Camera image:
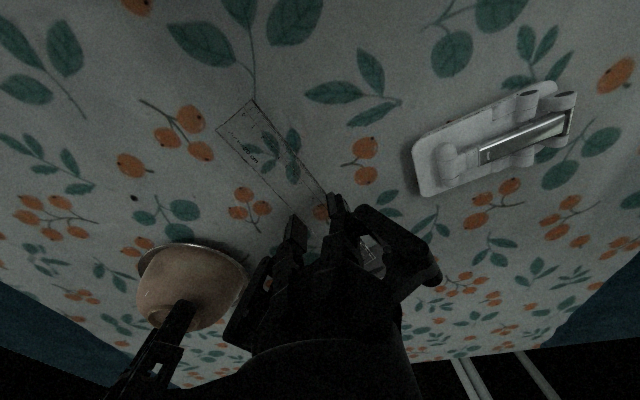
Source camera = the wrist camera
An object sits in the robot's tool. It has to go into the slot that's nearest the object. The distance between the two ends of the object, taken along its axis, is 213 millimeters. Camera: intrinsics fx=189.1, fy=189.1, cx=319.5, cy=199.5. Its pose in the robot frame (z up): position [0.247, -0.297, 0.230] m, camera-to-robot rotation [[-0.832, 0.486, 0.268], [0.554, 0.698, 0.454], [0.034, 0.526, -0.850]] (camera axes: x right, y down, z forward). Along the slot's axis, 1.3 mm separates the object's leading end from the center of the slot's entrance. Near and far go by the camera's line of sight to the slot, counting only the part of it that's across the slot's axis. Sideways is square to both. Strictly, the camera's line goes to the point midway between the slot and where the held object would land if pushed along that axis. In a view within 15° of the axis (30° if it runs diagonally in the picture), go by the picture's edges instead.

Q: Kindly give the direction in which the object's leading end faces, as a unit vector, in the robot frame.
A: [-0.01, 1.00, -0.02]
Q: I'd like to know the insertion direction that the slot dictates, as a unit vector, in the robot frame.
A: [0.00, 1.00, 0.00]
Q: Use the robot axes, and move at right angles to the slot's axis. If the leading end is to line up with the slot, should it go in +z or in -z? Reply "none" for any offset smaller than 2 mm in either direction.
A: +z
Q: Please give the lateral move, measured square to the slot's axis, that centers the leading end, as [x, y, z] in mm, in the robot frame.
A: [-4.7, 0.0, 12.5]
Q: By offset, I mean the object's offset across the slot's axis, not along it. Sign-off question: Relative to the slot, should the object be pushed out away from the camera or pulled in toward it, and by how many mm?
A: In toward the camera, 13.4 mm
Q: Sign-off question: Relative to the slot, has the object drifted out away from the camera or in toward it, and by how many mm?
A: Out away from the camera, 13.4 mm
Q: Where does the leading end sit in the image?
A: [363, 265]
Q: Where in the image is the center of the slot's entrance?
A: [370, 273]
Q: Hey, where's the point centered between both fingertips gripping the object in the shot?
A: [316, 213]
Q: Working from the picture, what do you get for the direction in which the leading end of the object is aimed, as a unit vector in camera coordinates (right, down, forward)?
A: [0.56, 0.68, 0.47]
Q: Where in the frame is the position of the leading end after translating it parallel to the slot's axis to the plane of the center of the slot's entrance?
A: [364, 266]
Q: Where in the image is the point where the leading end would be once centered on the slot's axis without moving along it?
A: [369, 272]
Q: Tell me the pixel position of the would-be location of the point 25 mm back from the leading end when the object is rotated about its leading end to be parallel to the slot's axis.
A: [354, 254]
